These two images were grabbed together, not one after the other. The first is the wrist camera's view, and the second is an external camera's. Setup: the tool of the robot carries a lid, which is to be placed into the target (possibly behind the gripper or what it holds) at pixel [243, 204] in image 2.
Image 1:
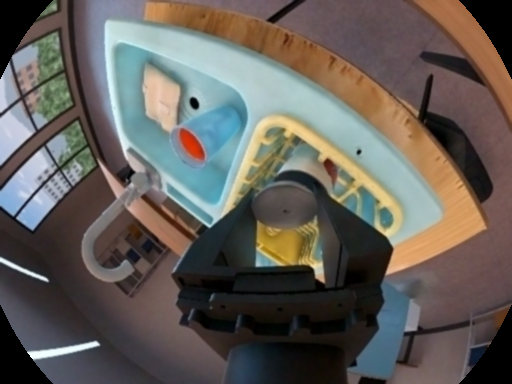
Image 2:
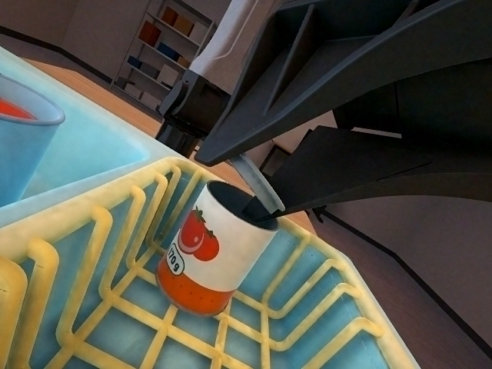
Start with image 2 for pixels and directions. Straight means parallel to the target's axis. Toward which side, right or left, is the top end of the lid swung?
right
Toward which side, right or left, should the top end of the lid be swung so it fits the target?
left
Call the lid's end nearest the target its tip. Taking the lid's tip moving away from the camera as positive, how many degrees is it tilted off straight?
-14°
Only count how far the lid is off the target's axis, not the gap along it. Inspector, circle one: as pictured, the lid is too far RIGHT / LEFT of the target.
Left
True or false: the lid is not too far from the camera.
True
